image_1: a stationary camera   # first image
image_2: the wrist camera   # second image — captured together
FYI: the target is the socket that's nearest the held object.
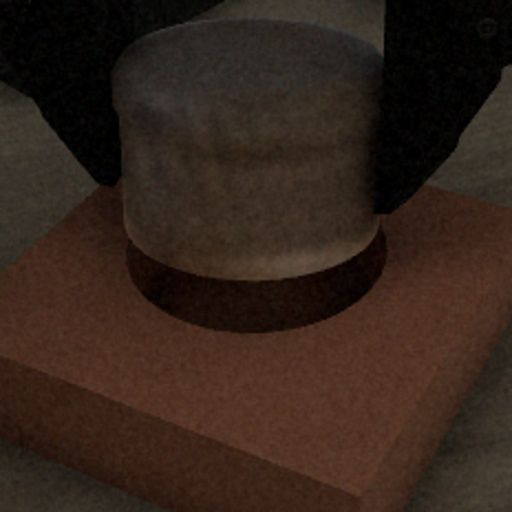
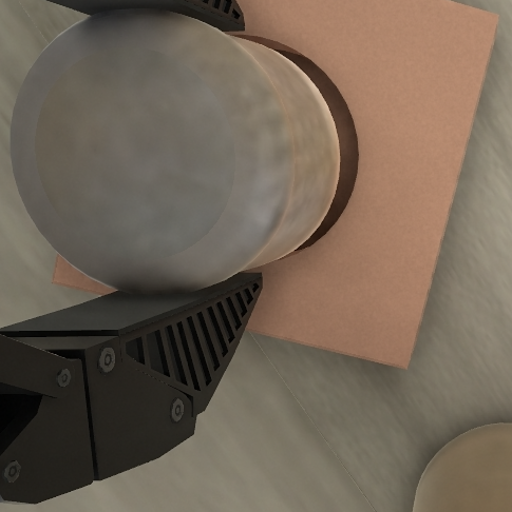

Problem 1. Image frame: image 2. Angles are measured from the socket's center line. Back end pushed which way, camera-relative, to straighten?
Toward the camera.
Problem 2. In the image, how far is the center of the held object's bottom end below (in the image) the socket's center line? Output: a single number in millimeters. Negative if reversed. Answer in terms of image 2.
1.1
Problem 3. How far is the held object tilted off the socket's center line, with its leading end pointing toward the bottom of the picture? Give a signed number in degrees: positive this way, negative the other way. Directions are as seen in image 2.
-1
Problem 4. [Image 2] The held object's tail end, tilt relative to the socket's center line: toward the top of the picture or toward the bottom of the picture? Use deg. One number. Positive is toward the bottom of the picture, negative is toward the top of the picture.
1
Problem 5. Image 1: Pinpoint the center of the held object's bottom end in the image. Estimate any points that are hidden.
(252, 219)
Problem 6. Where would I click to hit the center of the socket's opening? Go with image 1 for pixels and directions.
(256, 245)
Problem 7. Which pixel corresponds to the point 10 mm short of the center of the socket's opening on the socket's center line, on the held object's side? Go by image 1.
(255, 214)
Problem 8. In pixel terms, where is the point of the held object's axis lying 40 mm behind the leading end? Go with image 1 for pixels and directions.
(251, 69)
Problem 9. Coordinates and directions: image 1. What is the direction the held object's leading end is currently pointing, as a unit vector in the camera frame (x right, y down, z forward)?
[-0.01, 0.86, 0.51]
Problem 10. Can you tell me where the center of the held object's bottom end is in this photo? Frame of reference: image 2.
(231, 155)
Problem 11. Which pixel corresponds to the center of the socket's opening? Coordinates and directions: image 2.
(243, 151)
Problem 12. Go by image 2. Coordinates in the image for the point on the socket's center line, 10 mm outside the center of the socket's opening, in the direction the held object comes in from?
(231, 151)
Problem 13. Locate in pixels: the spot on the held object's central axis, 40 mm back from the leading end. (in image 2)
(144, 155)
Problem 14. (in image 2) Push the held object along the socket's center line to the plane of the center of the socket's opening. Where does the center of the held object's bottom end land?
(240, 155)
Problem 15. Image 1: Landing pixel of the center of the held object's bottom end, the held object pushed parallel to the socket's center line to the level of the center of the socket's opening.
(253, 243)
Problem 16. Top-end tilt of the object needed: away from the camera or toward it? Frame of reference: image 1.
The top end needs tilting 9° toward the camera.
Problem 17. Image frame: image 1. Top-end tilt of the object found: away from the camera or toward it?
The top end is tilted 9° away from the camera.
